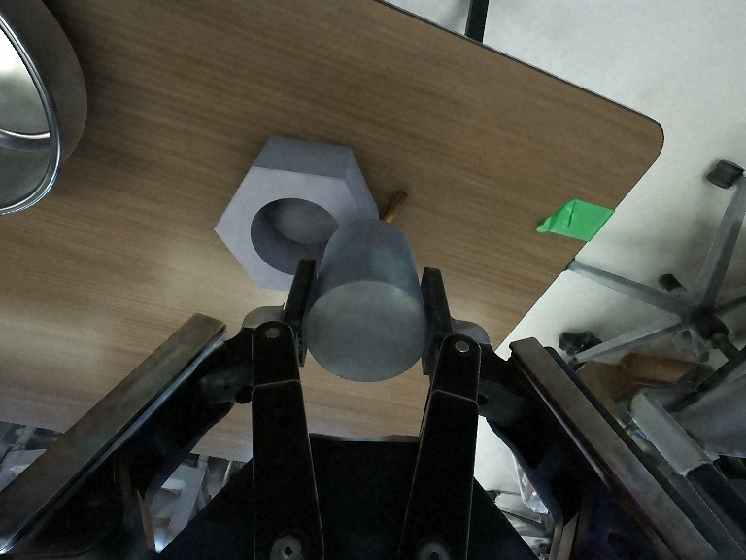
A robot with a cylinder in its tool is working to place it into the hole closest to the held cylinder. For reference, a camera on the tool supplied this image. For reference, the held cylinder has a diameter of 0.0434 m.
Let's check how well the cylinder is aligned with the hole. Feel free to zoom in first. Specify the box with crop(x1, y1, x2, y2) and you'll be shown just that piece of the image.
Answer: crop(160, 90, 530, 460)
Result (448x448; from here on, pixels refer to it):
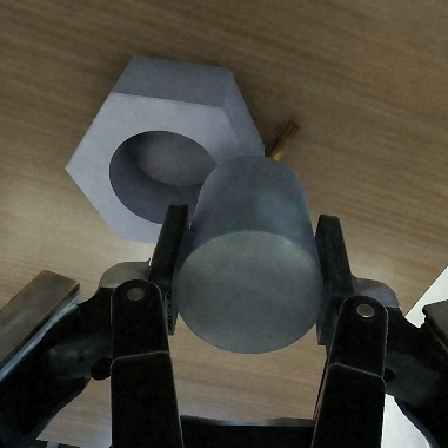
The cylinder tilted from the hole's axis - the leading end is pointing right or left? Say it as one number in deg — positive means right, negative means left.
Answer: 2
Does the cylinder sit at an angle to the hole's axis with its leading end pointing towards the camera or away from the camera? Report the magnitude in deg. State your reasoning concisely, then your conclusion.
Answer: If it were straight, the cylinder would be seen about 36° from end-on
It's seen about 25° from end-on
Its tail end leans 36 - 25 = 11° towards the camera, so its leading end points away from the camera
Answer: 11 deg away
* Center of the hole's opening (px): (165, 181)
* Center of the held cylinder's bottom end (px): (252, 206)
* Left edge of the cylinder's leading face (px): (199, 196)
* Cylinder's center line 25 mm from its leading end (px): (251, 235)
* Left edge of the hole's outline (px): (108, 171)
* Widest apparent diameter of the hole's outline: 115 px
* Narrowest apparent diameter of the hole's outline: 92 px
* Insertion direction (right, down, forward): [0.01, -0.63, 0.77]
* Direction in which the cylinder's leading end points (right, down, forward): [0.00, -0.47, 0.88]
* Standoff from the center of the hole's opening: 12.8 mm
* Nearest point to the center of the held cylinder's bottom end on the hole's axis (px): (160, 199)
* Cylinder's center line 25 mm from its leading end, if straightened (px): (251, 246)
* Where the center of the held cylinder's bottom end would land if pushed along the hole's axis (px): (253, 188)
